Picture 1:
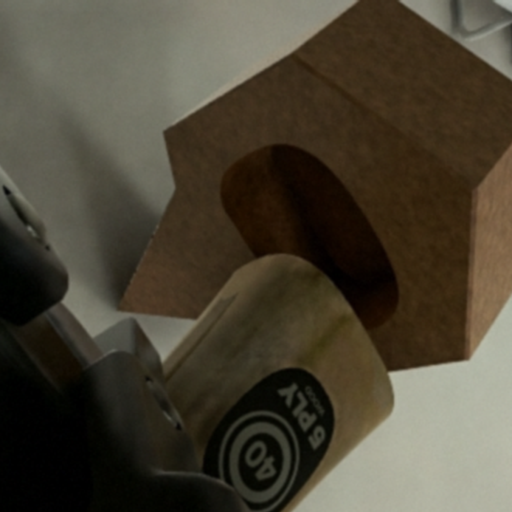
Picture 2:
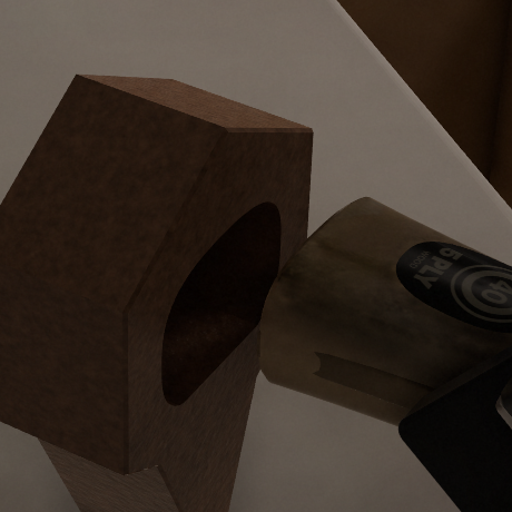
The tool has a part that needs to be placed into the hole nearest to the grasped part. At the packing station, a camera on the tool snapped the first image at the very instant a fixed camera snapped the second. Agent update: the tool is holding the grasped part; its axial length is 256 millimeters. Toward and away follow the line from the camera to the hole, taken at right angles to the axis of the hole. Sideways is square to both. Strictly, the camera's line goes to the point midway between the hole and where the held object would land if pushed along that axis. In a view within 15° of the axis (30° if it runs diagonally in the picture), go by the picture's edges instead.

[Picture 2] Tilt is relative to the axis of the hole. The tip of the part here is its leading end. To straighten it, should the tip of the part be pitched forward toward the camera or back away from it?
The tip should be pitched forward toward the camera.

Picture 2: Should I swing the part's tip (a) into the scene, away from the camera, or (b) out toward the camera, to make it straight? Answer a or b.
b

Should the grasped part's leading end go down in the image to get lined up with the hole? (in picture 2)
yes

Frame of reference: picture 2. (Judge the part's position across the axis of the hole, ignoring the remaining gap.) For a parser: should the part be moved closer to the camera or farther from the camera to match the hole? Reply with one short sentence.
It should be moved closer to the camera.

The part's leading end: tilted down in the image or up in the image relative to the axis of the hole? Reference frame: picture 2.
up
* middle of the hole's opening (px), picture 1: [310, 245]
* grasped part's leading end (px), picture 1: [317, 341]
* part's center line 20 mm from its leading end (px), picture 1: [247, 412]
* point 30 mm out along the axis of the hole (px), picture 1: [205, 356]
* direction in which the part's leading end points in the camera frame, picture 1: [0.58, -0.56, 0.59]
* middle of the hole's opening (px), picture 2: [223, 299]
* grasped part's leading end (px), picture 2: [312, 282]
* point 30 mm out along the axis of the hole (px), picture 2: [396, 367]
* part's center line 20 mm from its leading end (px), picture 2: [422, 330]
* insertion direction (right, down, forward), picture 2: [-0.85, -0.34, 0.40]
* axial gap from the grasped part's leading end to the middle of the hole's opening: 9 mm
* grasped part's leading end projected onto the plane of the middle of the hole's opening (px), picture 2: [265, 264]
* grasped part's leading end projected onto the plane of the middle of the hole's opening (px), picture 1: [342, 311]

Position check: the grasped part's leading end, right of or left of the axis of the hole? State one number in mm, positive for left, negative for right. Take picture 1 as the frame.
-11

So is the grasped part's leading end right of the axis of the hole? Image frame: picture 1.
yes
